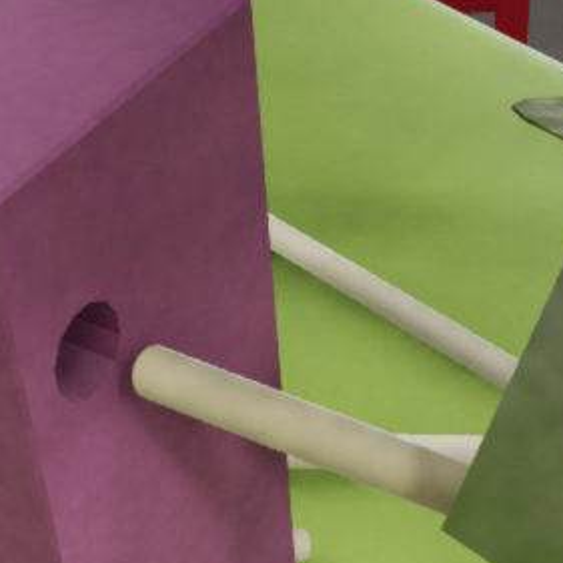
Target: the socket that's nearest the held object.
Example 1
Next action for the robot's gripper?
Move the held object 3.6 mm to the near side. Then guide it straight in.
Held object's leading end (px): (144, 368)
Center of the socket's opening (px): (88, 352)
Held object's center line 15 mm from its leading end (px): (310, 433)
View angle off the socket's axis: 57.7 deg
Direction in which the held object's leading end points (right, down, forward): [-0.88, -0.38, 0.30]
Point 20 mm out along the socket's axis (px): (311, 440)

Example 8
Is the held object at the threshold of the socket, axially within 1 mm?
No
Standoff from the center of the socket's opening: 2.9 mm
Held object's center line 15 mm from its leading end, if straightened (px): (308, 433)
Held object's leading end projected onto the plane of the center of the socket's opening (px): (113, 356)
